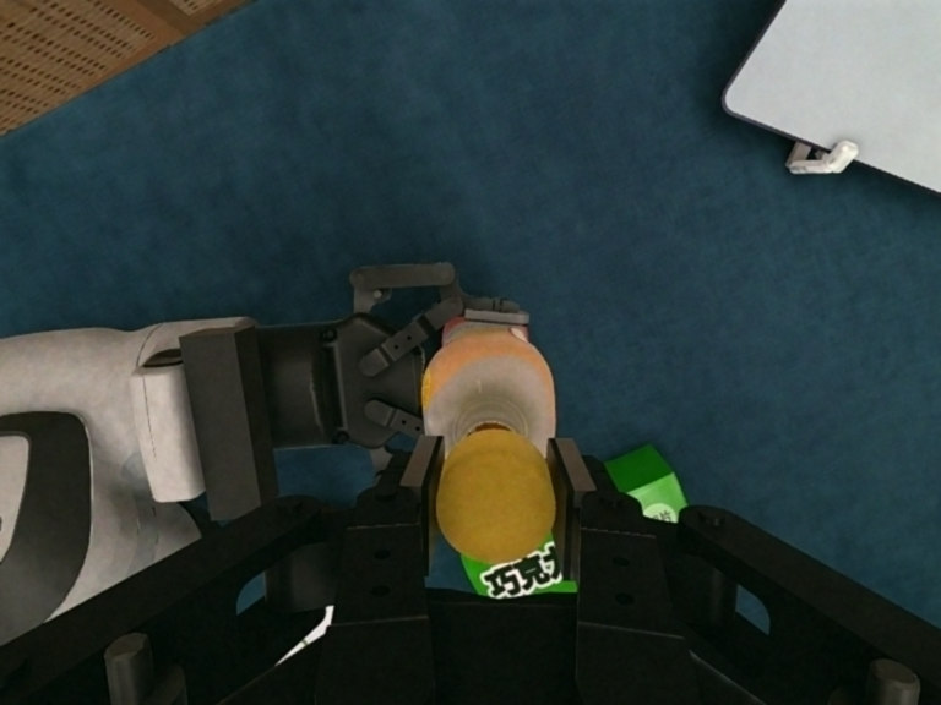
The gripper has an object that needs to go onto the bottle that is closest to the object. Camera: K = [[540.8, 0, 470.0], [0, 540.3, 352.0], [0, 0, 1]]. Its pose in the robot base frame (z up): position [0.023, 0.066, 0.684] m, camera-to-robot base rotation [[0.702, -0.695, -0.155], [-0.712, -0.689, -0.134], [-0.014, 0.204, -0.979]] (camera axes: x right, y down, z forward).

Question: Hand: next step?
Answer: Shift the object 1 mm to the left and 10 mm away from the viewer. Then slide it straight on.

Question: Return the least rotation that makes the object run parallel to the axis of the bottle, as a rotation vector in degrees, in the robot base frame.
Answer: [2, 0, 0]

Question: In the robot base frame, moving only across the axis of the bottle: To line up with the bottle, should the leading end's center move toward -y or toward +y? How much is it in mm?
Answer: -y, 7 mm

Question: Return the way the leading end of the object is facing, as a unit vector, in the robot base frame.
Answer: [0.00, -0.04, -1.00]
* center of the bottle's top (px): [491, 452]
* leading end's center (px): [495, 480]
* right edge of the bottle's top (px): [526, 450]
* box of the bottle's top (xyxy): [456, 419, 526, 484]
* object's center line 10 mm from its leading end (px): [495, 496]
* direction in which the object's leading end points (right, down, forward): [0.04, -0.18, 0.98]
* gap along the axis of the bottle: 46 mm
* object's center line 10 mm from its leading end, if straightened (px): [496, 497]
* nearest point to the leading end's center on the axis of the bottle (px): [494, 513]
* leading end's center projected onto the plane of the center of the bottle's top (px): [491, 426]
